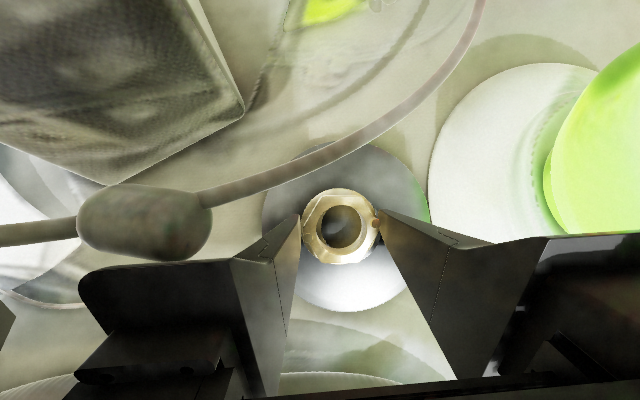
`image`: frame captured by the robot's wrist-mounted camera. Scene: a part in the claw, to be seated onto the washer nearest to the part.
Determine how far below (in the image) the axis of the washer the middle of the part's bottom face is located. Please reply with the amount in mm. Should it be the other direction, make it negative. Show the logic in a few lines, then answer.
Leading end at [338, 225], washer at [346, 227]
Gap along the axis ≈ 4.9 mm
Pushed straight on, it lands at [337, 225]
Its miss has a component of 2.1 px up in the image
Scale that way ≈ 1.58 px/mm
Offset = 2.1 / 1.58 = 1.3 mm
Final answer: -1.3
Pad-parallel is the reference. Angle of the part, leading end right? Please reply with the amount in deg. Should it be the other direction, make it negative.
-1
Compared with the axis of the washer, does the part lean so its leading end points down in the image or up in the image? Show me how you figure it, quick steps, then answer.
Leading end at [338, 225]
10 mm back along its center line: [341, 229]
If it were straight, that would be at [341, 226]
The difference has a component of 3.2 px down in the image
At about 1.81 px/mm, that's 3.2 / 1.81 = 1.8 mm
Its back end leans asin(1.8 / 10) = 10° that way, so its leading end points up in the image
Final answer: up
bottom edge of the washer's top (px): [347, 263]
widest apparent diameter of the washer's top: 71 px
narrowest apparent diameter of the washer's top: 69 px
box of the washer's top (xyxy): [311, 192, 381, 263]
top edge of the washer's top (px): [346, 192]
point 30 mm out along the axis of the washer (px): [358, 231]
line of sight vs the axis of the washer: 11°
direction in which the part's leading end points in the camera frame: [-0.05, -0.09, 0.99]
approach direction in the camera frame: [-0.05, 0.08, 1.00]
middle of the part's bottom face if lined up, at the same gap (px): [348, 227]
